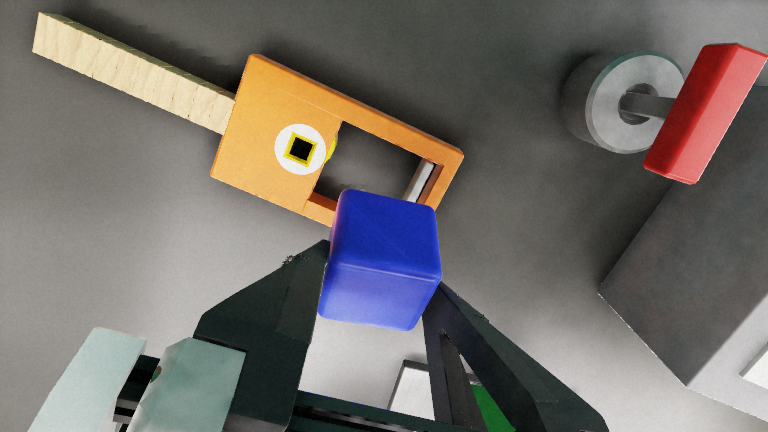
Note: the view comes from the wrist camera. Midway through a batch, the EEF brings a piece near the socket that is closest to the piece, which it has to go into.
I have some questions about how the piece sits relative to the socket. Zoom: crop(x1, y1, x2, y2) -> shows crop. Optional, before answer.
crop(230, 10, 540, 320)
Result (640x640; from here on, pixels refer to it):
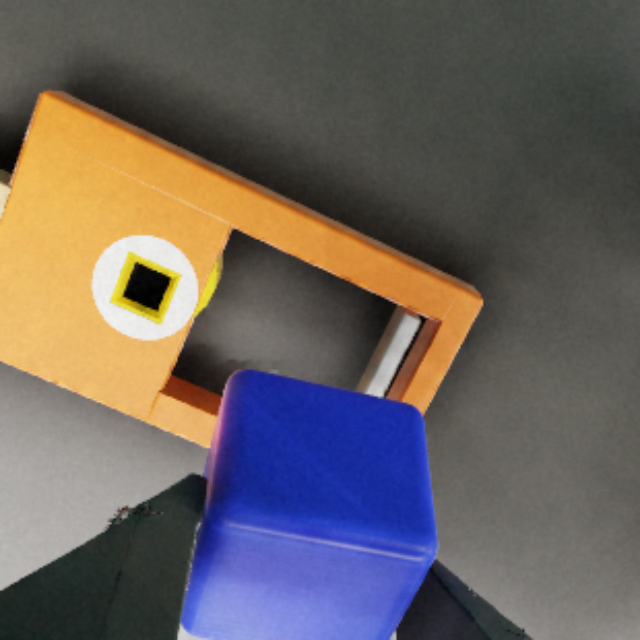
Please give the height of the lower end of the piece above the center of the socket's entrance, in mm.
31 mm
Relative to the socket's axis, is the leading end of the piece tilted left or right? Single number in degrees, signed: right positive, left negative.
0
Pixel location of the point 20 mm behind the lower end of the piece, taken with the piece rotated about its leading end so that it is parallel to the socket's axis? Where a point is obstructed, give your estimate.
(307, 483)
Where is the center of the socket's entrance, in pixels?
(298, 356)
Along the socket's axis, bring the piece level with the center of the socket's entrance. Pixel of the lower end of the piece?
(307, 400)
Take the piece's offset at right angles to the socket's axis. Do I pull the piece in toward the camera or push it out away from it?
Pull it in toward the camera, 11 mm.
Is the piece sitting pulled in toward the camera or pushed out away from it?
Pushed out away from the camera, 11 mm.
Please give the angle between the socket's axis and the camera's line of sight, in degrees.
16 degrees
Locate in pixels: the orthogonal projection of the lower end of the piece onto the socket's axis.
(296, 397)
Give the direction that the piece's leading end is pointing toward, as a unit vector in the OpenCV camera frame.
[0.01, -0.67, 0.74]
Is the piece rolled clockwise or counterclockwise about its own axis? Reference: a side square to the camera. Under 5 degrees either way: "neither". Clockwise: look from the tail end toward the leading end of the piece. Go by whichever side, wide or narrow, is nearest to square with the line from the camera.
Clockwise
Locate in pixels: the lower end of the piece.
(307, 446)
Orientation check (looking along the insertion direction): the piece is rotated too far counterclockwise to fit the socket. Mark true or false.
True
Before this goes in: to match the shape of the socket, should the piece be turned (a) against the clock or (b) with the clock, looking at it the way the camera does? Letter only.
b
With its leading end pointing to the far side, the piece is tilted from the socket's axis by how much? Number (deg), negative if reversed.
-22
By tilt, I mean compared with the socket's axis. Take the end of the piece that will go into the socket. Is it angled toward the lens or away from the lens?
Toward the lens
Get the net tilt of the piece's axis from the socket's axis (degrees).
22 degrees
